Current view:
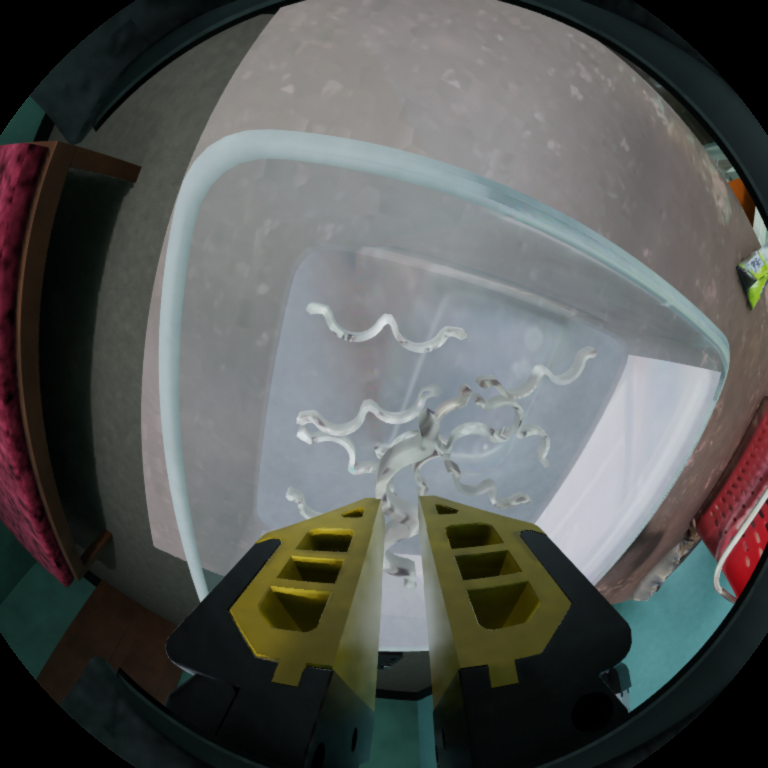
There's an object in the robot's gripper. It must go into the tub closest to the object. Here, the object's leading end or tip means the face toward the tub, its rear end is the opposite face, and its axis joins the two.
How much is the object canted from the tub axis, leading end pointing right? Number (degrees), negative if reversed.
+4

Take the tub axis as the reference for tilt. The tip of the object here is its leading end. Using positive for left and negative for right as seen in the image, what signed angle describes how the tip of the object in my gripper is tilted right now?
-4°

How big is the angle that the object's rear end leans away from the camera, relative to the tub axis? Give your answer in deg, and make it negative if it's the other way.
0

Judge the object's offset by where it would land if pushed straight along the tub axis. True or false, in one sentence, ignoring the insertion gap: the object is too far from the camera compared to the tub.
False, it is not too far from the camera.

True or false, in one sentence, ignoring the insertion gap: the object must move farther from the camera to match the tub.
True, it must move farther from the camera.

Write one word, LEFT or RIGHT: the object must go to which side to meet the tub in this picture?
RIGHT

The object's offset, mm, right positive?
-23.4 mm
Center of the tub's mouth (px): (476, 545)
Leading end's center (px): (400, 511)
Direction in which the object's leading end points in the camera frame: [0.01, -0.39, 0.92]
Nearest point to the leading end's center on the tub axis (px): (477, 546)
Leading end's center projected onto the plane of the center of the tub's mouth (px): (399, 509)
